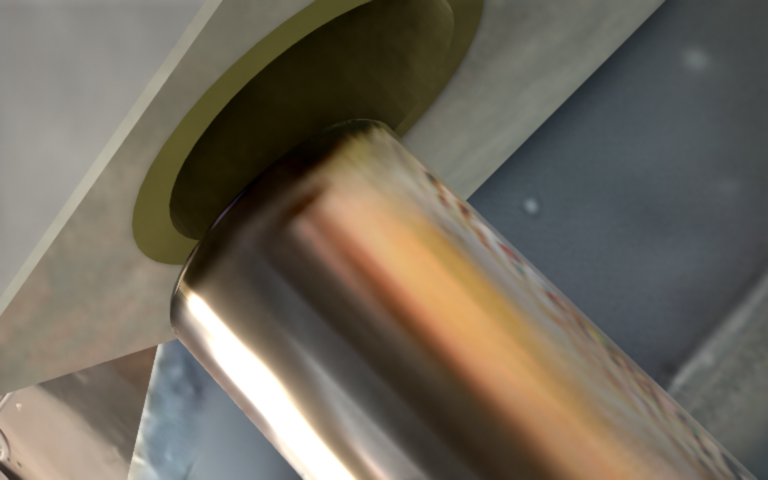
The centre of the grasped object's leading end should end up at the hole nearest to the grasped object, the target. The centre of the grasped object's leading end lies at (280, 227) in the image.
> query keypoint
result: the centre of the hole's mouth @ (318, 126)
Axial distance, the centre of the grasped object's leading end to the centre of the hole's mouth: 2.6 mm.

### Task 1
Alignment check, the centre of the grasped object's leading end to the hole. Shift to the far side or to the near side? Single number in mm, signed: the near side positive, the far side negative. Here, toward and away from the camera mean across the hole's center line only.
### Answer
+7.2

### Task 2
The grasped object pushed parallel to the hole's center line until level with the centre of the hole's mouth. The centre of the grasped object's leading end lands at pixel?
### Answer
(264, 206)

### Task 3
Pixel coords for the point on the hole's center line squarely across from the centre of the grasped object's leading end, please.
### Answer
(336, 148)

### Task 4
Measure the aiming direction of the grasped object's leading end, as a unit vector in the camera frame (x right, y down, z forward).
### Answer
[-0.70, -0.67, 0.24]

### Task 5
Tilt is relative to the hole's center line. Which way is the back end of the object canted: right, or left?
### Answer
It's canted right.

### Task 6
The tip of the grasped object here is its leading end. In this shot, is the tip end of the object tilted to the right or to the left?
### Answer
It's tilted to the left.

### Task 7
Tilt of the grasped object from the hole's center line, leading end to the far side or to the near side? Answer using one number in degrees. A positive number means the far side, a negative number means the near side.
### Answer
0

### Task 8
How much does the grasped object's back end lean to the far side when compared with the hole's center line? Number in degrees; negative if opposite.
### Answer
0

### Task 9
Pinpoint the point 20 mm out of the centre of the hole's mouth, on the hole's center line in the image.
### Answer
(465, 305)

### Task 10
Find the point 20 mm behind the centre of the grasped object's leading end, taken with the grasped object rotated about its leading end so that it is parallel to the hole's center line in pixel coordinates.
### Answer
(413, 398)
